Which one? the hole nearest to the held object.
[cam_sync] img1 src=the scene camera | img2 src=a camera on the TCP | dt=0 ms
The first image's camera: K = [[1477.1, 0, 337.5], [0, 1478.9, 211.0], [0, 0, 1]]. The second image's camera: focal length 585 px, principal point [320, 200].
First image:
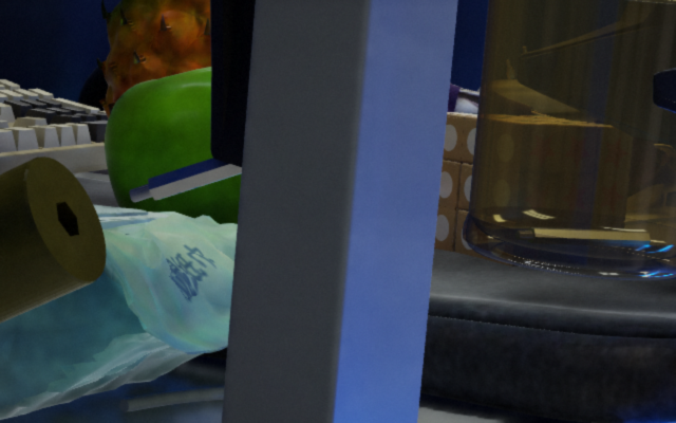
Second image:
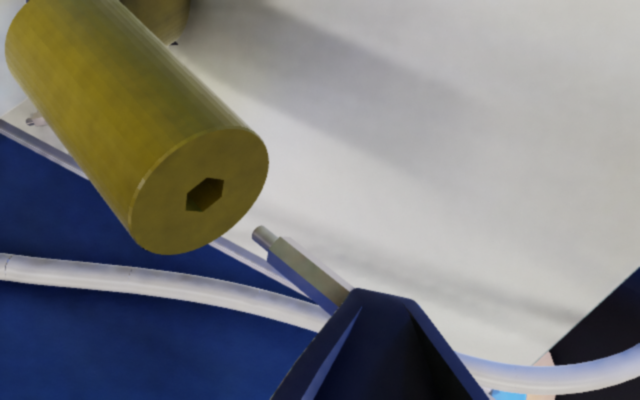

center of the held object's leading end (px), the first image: [131, 196]
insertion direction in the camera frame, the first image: [-0.88, 0.38, 0.29]
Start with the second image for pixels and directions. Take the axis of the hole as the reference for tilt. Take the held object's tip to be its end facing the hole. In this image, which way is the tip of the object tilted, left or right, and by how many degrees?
Left, 7.4 degrees
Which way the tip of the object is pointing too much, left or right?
It points too much to the left.
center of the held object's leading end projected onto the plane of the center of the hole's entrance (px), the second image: [210, 180]
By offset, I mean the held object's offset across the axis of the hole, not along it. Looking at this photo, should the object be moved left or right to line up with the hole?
It should be moved left.
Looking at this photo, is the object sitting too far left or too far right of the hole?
It's sitting too far right.
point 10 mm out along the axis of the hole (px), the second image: [235, 230]
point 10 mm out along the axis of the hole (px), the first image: [106, 201]
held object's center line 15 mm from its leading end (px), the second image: [321, 284]
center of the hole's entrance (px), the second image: [204, 195]
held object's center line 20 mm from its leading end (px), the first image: [218, 168]
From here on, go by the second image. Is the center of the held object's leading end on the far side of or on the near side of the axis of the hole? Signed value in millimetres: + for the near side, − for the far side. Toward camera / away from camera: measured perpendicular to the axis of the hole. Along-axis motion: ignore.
2.0
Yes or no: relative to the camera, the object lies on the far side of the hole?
No
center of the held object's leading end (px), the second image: [257, 232]
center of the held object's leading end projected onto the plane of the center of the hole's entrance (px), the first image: [75, 221]
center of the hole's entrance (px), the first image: [67, 218]
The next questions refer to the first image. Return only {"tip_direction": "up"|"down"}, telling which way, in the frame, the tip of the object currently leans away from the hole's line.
{"tip_direction": "up"}
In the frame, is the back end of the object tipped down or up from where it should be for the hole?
down
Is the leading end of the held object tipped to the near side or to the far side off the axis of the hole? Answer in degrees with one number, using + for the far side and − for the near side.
-3.8
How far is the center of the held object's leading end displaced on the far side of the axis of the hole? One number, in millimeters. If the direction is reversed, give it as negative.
2.9
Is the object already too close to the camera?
No
